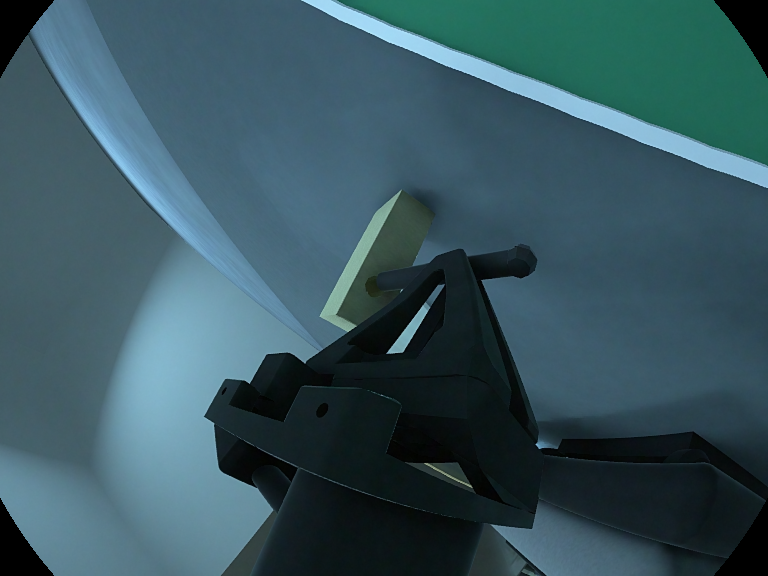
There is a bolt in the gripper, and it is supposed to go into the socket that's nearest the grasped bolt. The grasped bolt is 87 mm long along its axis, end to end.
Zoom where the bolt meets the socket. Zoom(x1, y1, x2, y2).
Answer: zoom(330, 230, 430, 330)
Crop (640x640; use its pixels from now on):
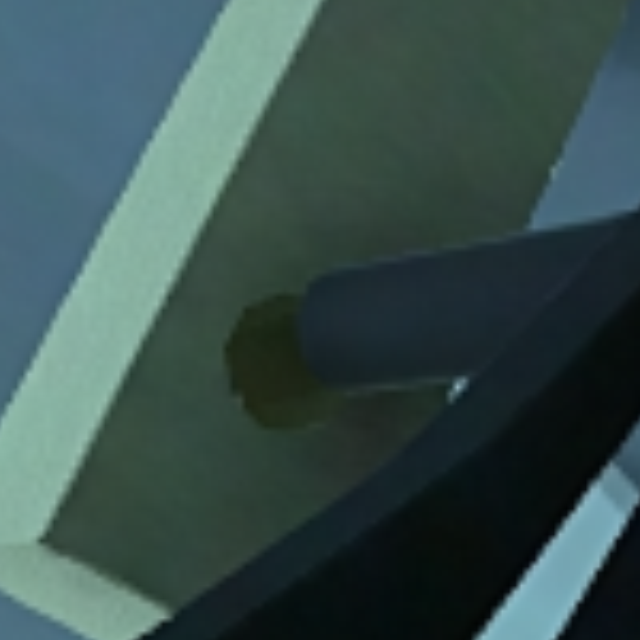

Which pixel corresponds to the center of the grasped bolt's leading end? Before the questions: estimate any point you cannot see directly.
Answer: (343, 330)

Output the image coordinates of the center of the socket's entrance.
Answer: (292, 364)

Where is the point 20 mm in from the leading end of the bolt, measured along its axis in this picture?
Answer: (512, 304)

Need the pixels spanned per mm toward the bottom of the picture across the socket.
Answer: 11.0

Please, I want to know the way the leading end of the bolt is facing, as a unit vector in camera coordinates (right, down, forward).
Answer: [-0.68, 0.09, 0.73]

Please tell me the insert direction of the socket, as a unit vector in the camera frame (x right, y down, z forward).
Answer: [-0.40, 0.11, 0.91]

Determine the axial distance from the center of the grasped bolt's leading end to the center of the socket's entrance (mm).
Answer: 8.0 mm

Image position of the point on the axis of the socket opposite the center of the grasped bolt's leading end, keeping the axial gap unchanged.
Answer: (326, 353)

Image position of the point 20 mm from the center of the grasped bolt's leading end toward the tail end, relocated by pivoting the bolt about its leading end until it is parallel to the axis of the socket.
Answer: (446, 297)

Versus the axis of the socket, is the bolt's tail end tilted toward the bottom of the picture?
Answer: Yes

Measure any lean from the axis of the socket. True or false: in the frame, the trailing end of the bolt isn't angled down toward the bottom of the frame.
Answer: False

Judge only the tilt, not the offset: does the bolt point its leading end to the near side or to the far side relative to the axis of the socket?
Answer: Near side

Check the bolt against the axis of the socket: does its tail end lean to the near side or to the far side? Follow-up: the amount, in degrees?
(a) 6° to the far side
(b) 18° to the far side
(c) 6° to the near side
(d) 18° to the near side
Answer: b

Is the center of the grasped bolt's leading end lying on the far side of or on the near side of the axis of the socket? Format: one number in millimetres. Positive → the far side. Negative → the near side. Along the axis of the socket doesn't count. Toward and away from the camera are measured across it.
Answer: +2.2
